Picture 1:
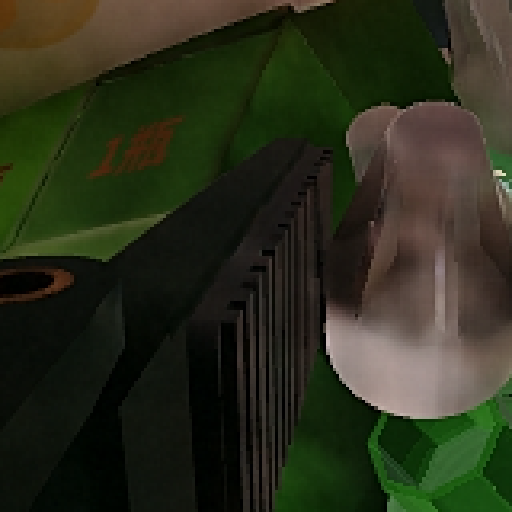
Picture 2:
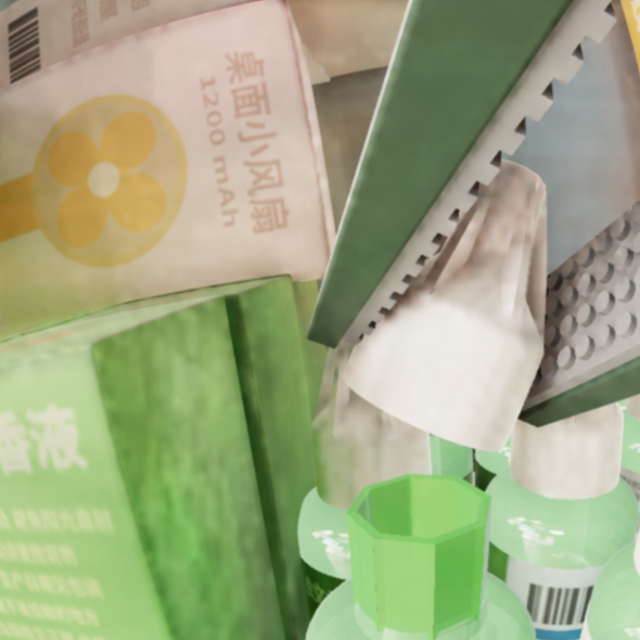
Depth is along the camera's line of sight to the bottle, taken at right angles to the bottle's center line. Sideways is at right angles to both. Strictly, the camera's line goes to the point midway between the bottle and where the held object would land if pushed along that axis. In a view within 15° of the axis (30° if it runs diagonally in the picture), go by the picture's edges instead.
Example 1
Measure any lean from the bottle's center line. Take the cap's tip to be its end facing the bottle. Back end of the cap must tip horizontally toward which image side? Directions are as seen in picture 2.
Left

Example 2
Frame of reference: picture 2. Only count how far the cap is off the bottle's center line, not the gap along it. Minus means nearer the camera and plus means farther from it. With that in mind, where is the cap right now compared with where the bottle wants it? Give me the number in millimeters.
+10 mm

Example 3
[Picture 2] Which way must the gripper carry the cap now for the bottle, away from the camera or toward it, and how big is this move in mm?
Toward the camera, 10 mm.

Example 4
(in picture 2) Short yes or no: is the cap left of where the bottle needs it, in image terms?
No

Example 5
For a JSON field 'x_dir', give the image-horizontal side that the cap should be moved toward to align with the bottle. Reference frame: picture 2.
left
